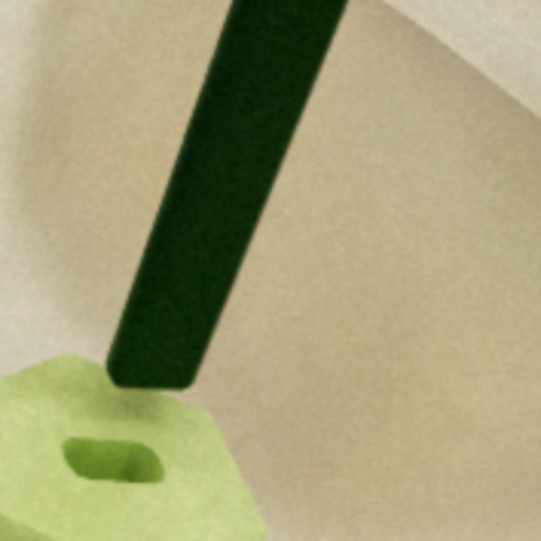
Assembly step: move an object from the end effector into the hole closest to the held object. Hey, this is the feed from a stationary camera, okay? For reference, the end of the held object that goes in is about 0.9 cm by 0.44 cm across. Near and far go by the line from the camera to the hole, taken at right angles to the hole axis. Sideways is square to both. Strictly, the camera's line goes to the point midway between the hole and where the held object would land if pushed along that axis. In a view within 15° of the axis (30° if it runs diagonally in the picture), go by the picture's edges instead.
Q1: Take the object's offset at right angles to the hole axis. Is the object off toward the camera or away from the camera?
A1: away from the camera
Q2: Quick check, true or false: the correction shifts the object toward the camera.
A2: True
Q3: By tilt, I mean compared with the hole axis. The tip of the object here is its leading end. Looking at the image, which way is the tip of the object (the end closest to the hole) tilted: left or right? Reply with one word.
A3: right
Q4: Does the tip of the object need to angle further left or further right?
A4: Further left
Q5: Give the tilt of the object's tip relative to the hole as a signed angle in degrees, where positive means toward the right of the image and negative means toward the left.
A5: +5°
